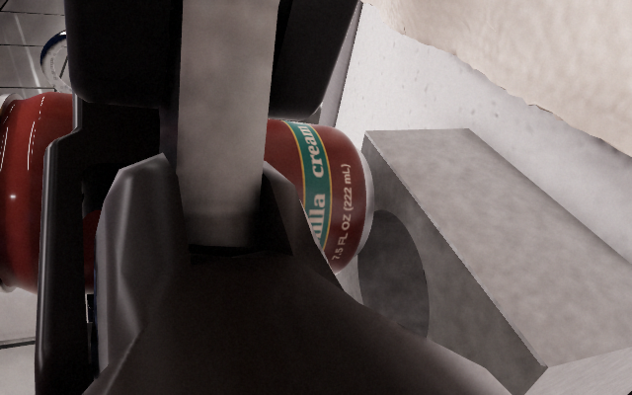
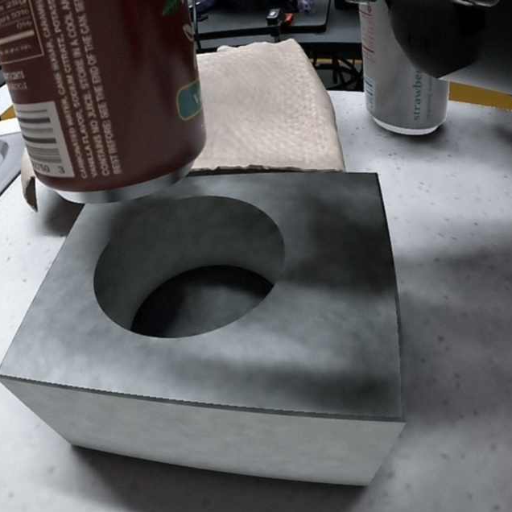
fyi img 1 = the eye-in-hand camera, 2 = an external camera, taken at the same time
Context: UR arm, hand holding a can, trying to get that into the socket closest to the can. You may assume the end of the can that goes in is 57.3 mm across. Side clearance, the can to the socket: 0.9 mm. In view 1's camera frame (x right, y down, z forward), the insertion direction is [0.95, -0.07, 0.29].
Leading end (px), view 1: (341, 202)
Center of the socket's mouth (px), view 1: (387, 283)
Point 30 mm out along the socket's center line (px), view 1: (315, 294)
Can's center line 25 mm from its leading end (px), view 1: (282, 200)
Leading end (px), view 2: (124, 171)
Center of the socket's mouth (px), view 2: (185, 256)
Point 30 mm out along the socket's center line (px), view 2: (158, 173)
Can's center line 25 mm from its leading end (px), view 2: (108, 101)
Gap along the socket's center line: 16 mm
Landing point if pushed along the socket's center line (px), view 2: (138, 207)
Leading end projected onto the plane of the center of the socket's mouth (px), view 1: (378, 199)
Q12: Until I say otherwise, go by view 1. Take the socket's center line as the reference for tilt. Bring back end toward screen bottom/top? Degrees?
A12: Toward screen bottom, 4°
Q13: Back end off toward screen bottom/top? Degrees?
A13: Toward screen top, 4°
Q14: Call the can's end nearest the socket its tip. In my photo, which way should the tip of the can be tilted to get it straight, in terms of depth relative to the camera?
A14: Toward the camera
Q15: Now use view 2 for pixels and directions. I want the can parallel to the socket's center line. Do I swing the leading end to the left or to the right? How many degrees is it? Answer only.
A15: 8 deg right
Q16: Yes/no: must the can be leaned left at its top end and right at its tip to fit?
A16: yes
